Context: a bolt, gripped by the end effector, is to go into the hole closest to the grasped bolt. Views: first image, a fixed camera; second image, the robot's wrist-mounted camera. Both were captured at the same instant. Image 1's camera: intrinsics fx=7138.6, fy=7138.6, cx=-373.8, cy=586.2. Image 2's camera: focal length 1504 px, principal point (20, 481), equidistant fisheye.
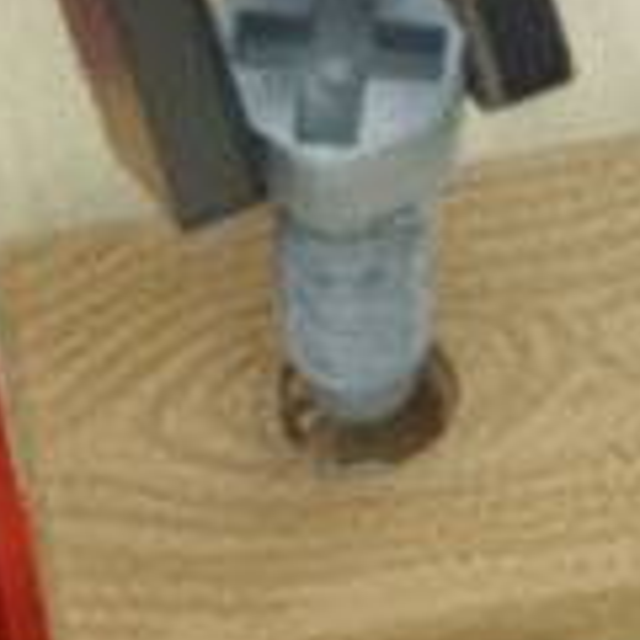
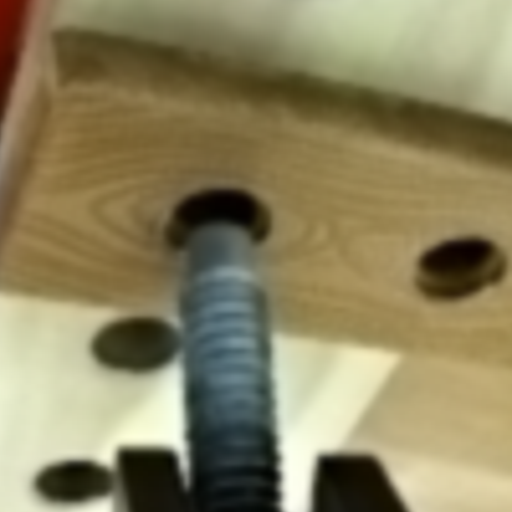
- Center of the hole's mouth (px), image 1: (364, 392)
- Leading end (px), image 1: (360, 376)
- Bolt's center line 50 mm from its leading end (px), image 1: (339, 61)
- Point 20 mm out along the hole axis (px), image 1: (352, 244)
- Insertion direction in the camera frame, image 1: [0.13, 0.52, 0.84]
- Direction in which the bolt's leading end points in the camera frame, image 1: [0.12, 0.41, 0.90]
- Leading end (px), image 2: (218, 238)
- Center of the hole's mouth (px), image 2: (217, 226)
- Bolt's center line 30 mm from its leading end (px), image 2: (232, 450)
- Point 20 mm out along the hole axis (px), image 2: (235, 351)
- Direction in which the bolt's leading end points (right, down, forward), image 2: [0.01, -0.91, 0.42]
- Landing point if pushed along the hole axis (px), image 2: (216, 225)
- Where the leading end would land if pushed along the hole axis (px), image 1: (362, 392)

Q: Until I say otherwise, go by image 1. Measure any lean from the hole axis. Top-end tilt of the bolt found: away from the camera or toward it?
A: The top end is tilted 7.3° toward the camera.

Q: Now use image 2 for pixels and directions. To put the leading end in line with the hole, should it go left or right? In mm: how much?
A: 0 mm

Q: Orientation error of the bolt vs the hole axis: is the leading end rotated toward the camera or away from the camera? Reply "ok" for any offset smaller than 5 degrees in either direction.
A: Toward

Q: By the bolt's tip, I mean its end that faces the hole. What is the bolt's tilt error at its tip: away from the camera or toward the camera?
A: The tip is off by 6.4° toward the camera.
